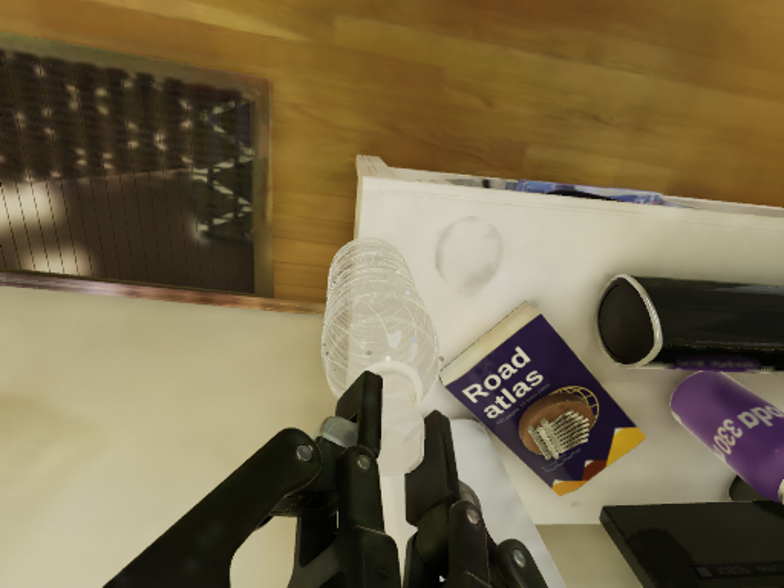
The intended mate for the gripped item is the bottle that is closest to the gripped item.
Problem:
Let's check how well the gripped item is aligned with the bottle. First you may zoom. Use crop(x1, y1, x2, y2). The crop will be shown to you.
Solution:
crop(300, 310, 470, 480)
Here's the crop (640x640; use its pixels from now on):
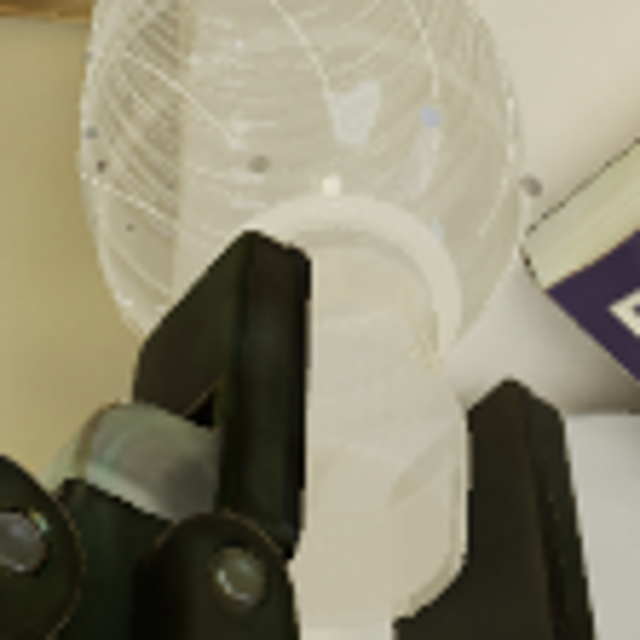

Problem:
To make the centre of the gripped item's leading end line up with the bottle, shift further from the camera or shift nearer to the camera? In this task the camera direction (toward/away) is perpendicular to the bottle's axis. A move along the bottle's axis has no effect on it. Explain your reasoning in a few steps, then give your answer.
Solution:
Leading end at (326, 432), bottle at (339, 378)
Gap along the axis ≈ 16.0 mm
Pushed straight on, it lands at (313, 340)
Its miss has a component of 41.2 px nearer to the camera
Scale that way ≈ 7.42 px/mm
Offset = 41.2 / 7.42 = 5.6 mm
Final answer: further

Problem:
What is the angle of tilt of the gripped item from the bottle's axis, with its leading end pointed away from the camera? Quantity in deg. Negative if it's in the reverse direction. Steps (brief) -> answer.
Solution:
Leading end at (326, 432)
10 mm back along its center line: (319, 514)
If it were straight, that would be at (335, 498)
The difference has a component of 14.9 px further from the camera
At about 8.23 px/mm, that's 14.9 / 8.23 = 1.8 mm
Its tail end leans asin(1.8 / 10) = 10° that way, so its leading end points nearer to the camera
Final answer: -10

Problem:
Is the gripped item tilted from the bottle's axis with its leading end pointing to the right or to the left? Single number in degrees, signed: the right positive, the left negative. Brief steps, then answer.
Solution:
Leading end at (326, 432)
10 mm back along its center line: (319, 514)
If it were straight, that would be at (335, 498)
The difference has a component of 18.4 px to the left
At about 10.3 px/mm, that's 18.4 / 10.3 = 1.8 mm
Its tail end leans asin(1.8 / 10) = 10° that way, so its leading end points to the right
Final answer: 10

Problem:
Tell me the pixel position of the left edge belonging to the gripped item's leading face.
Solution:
(186, 435)

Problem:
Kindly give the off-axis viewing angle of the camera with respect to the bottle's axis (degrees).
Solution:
37°

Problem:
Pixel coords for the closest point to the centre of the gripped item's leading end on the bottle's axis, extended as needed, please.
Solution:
(354, 472)

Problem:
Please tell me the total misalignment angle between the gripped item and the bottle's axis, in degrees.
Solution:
15°
